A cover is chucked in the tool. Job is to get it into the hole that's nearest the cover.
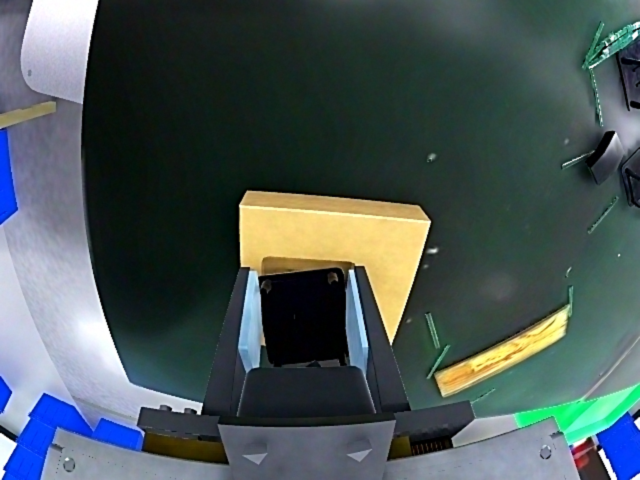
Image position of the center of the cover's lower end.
(304, 317)

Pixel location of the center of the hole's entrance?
(305, 299)

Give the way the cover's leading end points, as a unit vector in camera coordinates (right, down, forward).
[-0.04, -0.07, 1.00]

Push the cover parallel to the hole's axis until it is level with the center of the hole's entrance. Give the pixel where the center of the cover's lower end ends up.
(304, 302)

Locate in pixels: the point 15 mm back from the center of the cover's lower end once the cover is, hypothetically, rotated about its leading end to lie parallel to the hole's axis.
(304, 341)

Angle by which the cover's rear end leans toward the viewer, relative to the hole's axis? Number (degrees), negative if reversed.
24.9

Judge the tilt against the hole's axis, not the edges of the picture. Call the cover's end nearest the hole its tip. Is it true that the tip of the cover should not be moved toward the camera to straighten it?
No

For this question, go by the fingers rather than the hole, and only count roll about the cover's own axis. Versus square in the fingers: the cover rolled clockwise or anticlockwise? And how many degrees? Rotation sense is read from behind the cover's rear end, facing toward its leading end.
anticlockwise, 5.7°

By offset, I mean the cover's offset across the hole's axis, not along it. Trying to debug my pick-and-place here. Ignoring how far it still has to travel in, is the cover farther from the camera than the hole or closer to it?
Farther

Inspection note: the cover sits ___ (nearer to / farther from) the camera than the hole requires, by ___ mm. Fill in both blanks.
Farther from, 1.8 mm

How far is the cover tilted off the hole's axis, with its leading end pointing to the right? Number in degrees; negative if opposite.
0.0

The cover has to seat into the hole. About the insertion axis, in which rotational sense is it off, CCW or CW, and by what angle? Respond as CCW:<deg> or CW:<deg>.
CCW:10.9

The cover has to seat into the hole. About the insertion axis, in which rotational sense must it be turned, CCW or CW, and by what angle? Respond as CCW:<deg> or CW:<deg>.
CW:10.9

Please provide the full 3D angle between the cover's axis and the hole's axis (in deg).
24.9°
